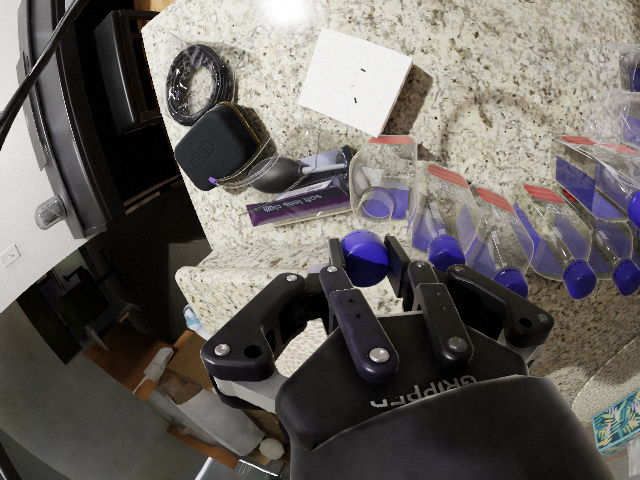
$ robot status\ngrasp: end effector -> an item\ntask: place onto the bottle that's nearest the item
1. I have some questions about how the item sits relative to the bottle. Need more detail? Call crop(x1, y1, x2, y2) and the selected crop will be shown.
crop(300, 190, 410, 300)
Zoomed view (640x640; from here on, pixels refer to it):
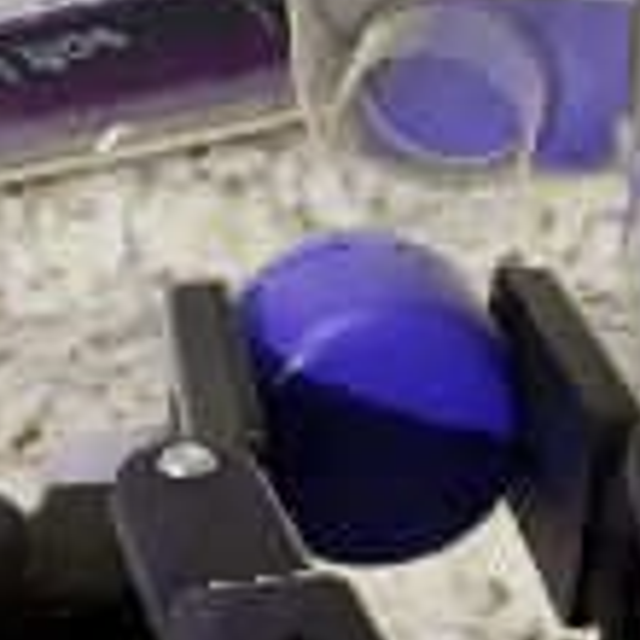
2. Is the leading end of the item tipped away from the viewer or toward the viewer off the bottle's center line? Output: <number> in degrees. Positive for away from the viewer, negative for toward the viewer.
14
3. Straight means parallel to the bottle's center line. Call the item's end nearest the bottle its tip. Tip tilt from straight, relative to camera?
14° away from the camera.
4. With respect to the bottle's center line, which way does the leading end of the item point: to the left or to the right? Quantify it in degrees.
Left, 19°
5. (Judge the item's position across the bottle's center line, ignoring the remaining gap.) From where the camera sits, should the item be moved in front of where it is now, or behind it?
in front
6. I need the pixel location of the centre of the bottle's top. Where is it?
x=426, y=149
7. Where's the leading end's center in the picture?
x=351, y=363
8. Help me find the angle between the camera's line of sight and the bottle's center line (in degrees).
27°
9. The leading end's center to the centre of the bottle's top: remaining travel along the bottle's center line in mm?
36 mm
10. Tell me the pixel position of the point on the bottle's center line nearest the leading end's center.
x=371, y=296
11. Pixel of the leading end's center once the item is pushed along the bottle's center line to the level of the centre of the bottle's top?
x=408, y=209
